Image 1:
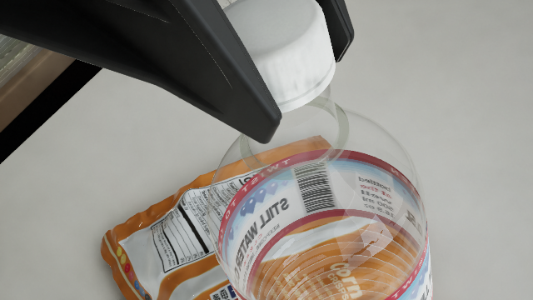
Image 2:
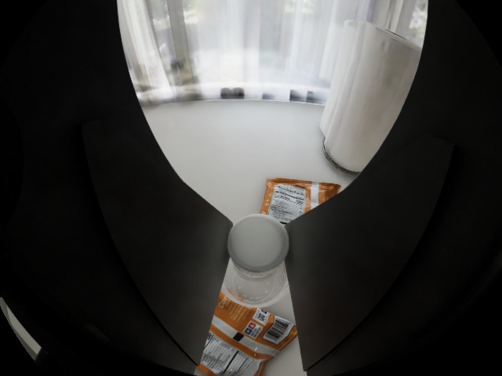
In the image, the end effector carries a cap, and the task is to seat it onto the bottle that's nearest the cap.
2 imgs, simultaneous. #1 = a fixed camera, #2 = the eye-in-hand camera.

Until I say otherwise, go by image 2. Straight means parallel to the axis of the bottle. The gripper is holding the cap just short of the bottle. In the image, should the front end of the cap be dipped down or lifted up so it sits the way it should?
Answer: down
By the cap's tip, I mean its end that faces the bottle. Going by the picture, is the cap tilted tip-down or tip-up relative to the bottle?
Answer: tip-up
